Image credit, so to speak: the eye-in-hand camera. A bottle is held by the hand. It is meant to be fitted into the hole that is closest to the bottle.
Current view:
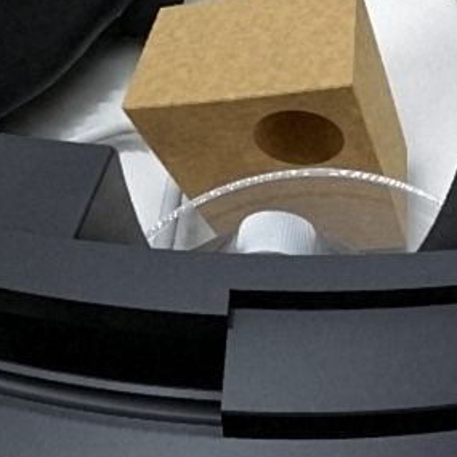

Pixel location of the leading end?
[277, 231]
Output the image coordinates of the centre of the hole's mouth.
[298, 139]
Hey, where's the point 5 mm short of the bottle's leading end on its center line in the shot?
[275, 245]
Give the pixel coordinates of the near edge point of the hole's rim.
[302, 110]
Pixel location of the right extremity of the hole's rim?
[344, 144]
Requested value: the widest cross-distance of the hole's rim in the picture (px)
92
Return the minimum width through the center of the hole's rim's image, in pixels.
54
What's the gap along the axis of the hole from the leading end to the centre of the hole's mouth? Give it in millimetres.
23.4 mm
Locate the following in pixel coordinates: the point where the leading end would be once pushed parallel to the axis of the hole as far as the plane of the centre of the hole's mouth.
[287, 164]
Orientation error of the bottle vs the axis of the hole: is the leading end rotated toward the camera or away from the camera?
away
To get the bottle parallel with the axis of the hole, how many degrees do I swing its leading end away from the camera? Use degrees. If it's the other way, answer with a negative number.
-5.9
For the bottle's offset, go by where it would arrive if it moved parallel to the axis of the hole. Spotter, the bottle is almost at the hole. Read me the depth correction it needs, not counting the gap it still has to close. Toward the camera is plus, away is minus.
+13.4 mm
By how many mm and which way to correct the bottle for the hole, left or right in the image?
2.1 mm right
